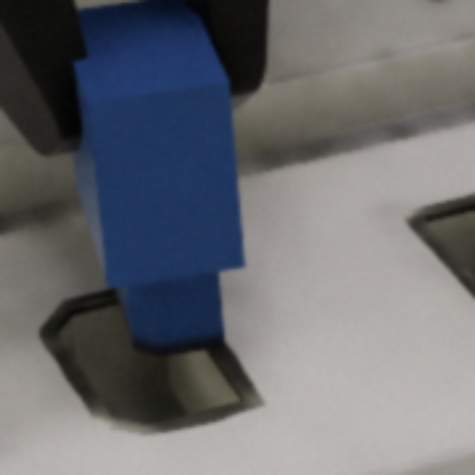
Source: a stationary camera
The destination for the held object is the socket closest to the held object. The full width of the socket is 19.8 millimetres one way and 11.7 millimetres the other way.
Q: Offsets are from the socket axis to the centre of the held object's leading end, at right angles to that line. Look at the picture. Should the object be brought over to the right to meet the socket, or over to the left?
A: left
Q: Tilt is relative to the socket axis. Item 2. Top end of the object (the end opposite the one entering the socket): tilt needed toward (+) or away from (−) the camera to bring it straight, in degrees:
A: 6°
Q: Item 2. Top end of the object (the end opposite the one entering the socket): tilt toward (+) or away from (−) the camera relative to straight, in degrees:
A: -6°
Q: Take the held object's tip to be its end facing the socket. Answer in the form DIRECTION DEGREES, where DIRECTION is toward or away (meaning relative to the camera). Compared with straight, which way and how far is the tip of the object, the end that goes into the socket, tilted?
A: toward 6
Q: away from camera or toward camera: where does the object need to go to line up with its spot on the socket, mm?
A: toward camera, 5 mm
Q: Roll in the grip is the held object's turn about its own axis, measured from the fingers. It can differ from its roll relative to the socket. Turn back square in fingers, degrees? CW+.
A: -12°
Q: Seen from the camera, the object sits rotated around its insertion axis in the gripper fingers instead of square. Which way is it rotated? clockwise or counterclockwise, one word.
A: clockwise
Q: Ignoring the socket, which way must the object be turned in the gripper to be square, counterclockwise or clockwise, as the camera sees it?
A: It must be turned counterclockwise in the gripper.
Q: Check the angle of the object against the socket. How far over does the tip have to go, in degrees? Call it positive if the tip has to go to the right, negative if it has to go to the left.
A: -3°
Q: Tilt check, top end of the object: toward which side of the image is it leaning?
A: Left
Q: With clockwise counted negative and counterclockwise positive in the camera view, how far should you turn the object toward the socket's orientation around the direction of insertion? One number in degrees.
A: +11°
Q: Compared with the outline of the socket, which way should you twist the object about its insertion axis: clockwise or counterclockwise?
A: Twist it counterclockwise.
